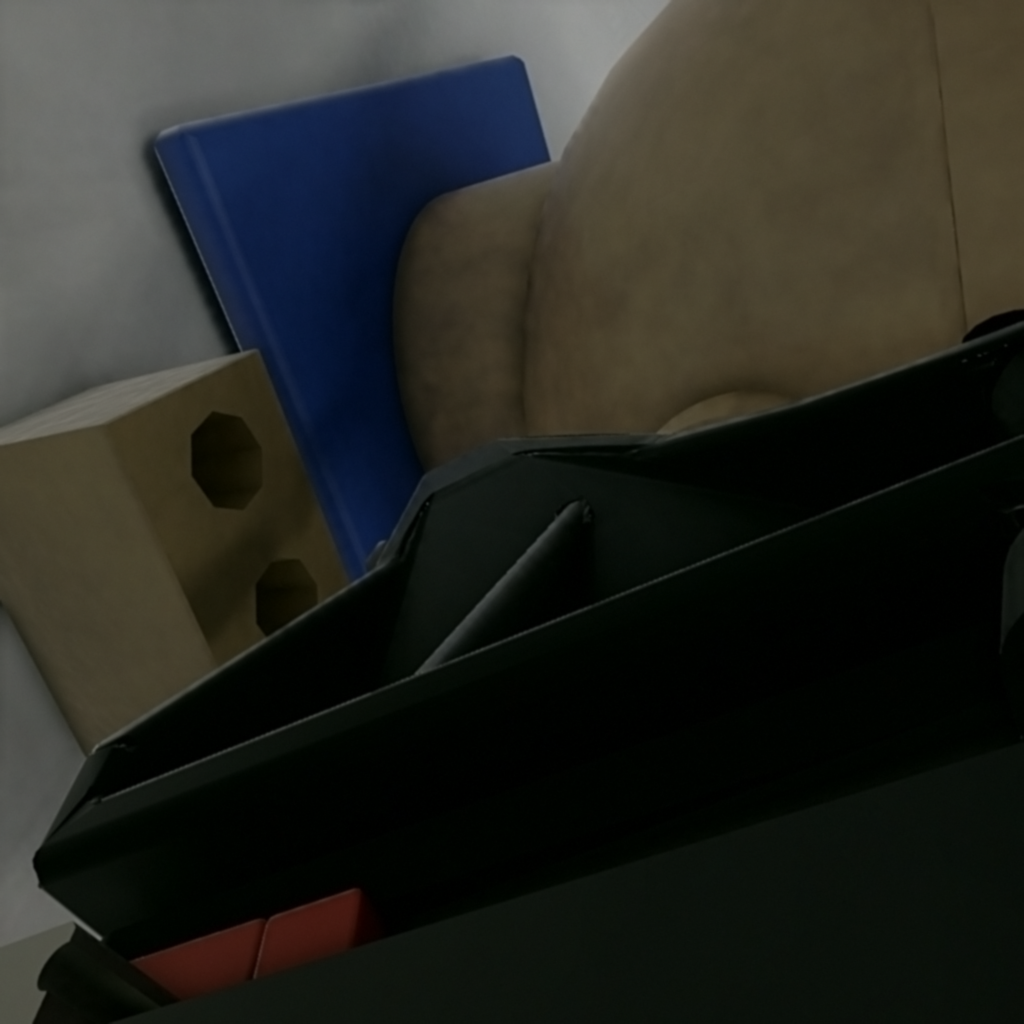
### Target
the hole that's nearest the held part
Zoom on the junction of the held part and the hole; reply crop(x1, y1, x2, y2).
crop(220, 470, 440, 690)
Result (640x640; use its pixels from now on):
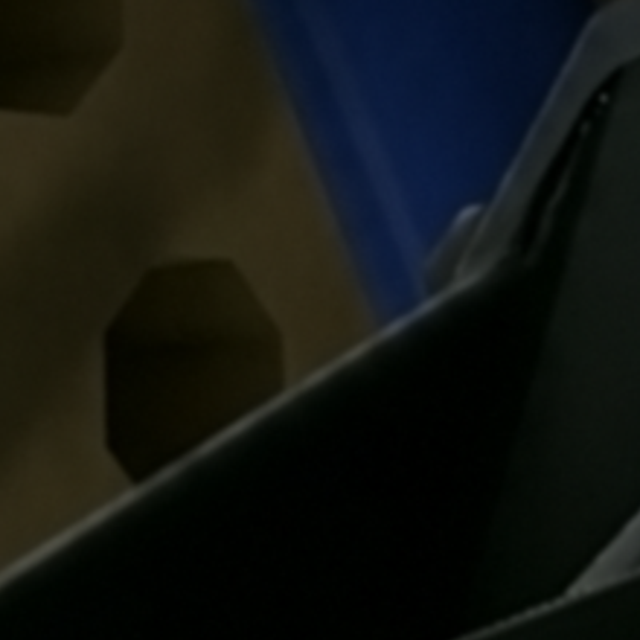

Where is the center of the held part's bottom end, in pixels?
(435, 283)

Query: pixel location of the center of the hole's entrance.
(198, 388)

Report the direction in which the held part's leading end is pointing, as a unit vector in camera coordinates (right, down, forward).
[-0.83, 0.27, 0.48]

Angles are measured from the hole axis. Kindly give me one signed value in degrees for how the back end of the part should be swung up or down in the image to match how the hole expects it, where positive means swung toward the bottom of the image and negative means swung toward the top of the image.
+10°

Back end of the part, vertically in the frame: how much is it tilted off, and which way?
10°, up

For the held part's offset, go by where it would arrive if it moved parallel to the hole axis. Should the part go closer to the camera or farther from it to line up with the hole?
Closer

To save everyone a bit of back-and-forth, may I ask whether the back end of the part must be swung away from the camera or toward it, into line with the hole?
Away

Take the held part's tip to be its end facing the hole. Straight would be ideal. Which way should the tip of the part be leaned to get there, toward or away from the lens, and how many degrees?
Toward the lens, 2°
